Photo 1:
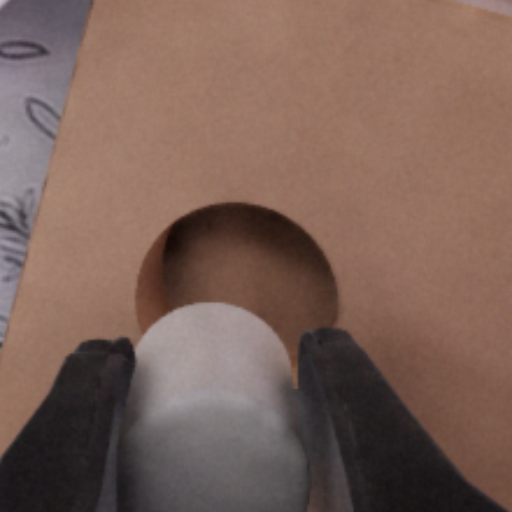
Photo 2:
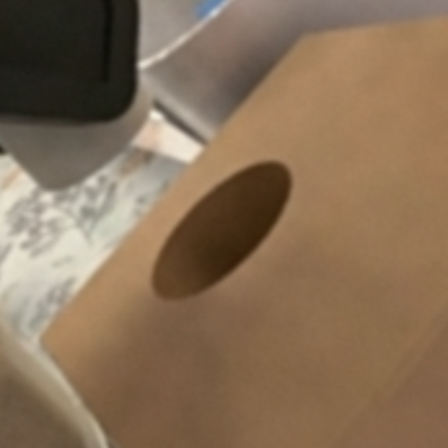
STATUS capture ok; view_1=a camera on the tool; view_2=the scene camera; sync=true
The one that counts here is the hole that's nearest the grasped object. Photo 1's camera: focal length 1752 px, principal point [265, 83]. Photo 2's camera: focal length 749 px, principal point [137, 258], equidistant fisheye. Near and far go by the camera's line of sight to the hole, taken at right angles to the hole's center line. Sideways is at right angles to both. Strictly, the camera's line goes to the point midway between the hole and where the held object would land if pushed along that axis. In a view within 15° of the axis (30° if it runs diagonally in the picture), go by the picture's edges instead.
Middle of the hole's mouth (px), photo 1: [236, 303]
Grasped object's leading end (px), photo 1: [210, 382]
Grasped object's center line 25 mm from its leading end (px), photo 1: [210, 473]
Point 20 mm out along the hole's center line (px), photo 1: [203, 359]
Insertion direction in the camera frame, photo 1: [0.13, -0.12, 0.98]
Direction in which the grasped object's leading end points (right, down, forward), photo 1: [-0.03, -0.10, 0.99]
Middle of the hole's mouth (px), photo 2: [218, 228]
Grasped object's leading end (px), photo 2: [95, 140]
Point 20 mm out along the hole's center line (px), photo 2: [91, 101]
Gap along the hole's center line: 17 mm
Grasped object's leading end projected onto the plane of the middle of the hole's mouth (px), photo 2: [205, 248]
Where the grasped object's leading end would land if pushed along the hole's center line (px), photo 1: [237, 332]
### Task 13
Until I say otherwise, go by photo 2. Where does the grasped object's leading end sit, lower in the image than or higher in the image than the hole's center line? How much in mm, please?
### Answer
Lower, 3 mm
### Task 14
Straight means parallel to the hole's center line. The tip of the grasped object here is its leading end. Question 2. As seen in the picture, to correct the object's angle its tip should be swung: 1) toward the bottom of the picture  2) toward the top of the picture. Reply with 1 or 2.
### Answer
2
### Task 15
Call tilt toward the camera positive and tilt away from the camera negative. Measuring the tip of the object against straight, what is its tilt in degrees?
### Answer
-8°
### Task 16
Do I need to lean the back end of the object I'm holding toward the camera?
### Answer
No.
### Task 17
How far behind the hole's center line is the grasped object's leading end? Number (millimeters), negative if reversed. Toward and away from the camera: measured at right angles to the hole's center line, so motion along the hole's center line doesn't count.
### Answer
-1
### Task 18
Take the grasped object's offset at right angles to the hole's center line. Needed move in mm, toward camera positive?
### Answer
-1 mm
